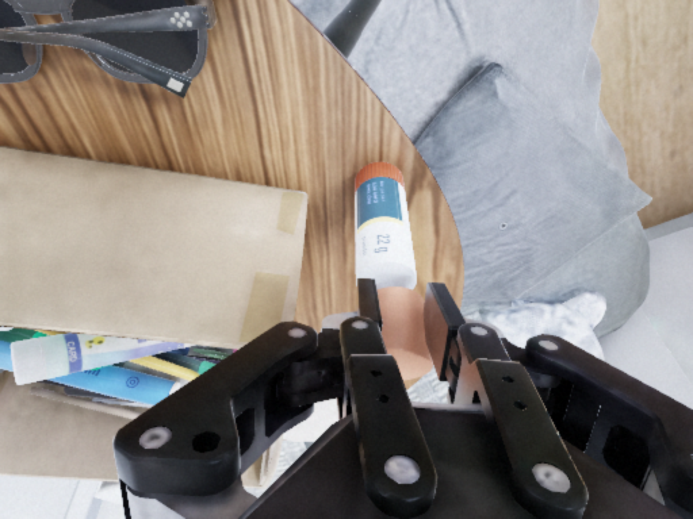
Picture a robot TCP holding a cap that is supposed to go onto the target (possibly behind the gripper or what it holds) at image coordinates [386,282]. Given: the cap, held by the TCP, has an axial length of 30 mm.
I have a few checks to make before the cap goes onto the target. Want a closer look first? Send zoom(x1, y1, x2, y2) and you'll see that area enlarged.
zoom(310, 240, 460, 390)
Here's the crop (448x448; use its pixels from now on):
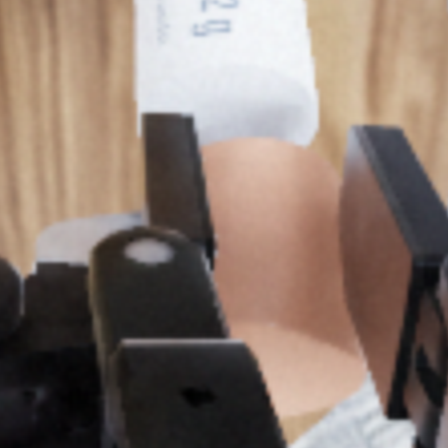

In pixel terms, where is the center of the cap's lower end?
(247, 195)

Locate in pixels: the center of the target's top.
(227, 124)

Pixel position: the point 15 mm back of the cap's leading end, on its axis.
(253, 282)

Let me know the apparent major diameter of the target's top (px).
181

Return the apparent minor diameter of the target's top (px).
115

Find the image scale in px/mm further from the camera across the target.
4.3

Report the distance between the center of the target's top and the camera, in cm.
18.9 cm

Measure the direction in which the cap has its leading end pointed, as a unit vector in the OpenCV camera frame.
[0.02, -0.74, 0.68]

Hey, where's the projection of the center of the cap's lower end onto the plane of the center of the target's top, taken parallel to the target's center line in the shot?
(243, 150)

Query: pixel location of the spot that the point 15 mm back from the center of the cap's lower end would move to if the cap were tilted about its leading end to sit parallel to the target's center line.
(254, 282)

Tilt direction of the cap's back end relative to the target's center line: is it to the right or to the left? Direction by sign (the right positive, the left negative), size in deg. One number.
-1

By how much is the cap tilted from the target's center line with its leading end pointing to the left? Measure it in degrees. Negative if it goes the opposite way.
-1

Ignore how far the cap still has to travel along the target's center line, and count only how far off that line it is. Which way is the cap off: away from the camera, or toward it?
away

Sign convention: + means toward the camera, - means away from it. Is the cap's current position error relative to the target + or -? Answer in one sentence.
The error is -.

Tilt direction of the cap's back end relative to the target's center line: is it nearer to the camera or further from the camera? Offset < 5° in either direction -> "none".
none

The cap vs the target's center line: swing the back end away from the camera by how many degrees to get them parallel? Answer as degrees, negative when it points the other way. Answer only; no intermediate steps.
0

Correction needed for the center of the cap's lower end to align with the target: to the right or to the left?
Left

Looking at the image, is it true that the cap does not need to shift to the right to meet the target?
Yes
